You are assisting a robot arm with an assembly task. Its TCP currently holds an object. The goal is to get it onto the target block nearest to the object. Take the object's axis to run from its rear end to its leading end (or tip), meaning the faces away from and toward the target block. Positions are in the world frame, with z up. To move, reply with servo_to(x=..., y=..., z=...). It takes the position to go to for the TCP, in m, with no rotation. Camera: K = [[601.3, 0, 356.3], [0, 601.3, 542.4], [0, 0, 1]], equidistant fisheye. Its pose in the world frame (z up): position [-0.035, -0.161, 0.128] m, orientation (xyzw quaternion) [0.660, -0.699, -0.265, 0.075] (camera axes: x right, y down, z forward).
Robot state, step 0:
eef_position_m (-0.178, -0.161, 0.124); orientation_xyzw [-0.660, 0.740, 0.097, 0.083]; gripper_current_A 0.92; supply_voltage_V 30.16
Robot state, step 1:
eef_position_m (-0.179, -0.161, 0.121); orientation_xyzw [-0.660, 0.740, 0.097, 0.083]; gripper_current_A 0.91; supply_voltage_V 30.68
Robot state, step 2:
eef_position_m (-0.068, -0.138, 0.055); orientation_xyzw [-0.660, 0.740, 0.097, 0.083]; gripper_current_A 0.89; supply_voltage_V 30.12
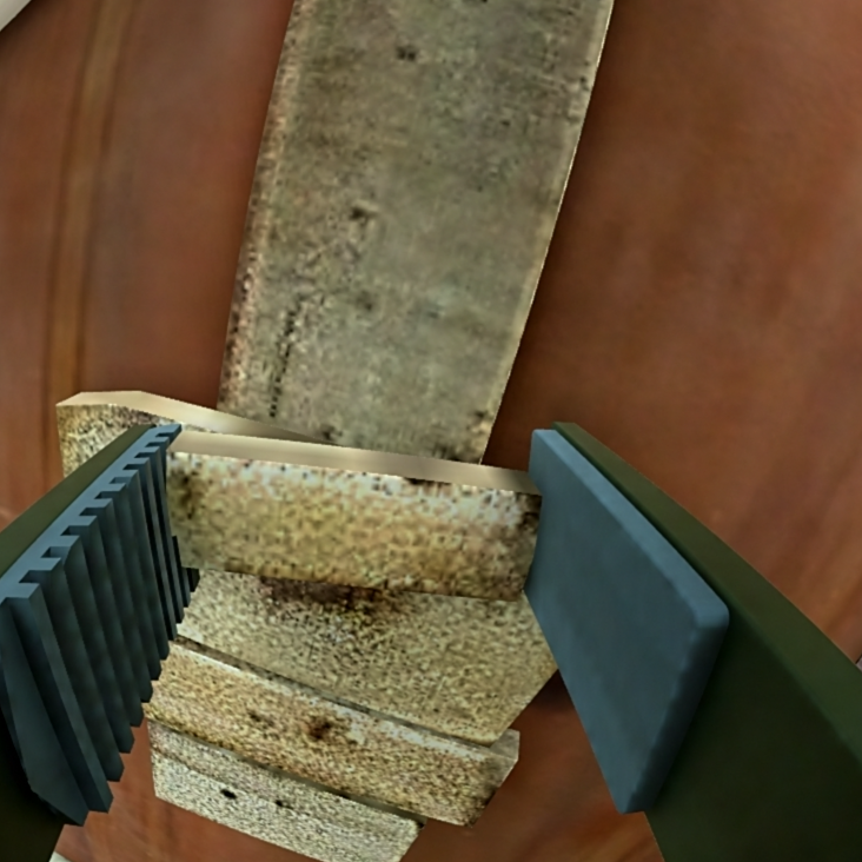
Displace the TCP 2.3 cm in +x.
servo_to(x=-0.045, y=-0.138, z=0.055)
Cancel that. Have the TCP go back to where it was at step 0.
servo_to(x=-0.178, y=-0.161, z=0.124)
